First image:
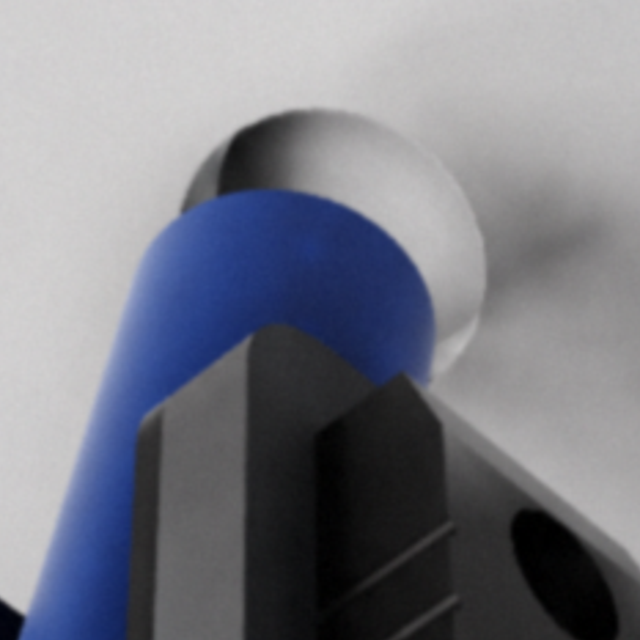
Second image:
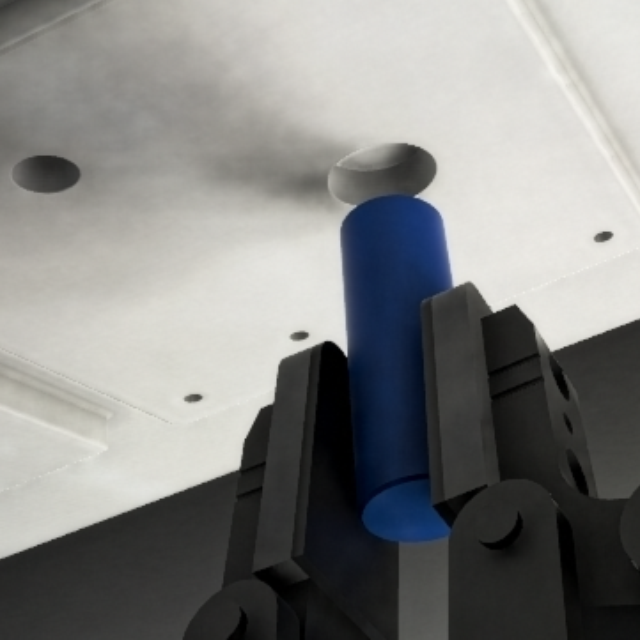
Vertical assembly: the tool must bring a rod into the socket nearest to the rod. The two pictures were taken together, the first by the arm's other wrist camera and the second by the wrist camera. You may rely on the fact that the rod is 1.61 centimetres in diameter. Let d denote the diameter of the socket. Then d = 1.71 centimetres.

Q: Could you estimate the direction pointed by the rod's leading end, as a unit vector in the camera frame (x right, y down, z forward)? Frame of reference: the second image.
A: [-0.15, -0.71, 0.69]

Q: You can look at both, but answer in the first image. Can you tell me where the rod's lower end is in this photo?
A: (282, 319)

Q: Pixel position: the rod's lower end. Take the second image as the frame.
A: (392, 229)

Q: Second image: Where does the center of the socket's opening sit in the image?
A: (382, 176)

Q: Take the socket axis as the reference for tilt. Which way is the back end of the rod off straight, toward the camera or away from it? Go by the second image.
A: Toward the camera, by 12°.

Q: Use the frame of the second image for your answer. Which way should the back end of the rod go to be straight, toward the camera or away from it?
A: Away from the camera, by 12°.

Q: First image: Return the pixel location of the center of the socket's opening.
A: (329, 261)

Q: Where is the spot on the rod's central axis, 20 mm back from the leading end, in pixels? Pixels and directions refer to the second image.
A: (403, 330)

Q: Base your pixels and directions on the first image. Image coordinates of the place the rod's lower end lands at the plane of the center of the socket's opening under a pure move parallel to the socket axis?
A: (330, 254)

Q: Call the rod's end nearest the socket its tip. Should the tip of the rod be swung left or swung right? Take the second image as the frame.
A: It should be swung left.

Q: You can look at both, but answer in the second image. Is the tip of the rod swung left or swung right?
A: It's swung right.

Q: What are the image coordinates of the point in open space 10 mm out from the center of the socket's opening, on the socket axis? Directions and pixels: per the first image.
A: (280, 328)

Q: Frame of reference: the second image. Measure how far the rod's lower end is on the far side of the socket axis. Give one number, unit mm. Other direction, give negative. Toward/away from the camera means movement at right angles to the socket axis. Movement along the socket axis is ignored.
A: +0.4

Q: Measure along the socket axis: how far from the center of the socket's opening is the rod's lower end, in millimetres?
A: 9.8 mm

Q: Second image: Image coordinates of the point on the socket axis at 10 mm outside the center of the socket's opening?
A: (393, 229)

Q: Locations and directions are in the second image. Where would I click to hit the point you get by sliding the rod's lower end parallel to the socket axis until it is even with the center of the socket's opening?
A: (381, 178)

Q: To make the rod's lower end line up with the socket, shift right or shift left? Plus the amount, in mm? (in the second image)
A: 0.2 mm right

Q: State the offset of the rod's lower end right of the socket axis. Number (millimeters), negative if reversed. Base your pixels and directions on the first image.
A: +0.1
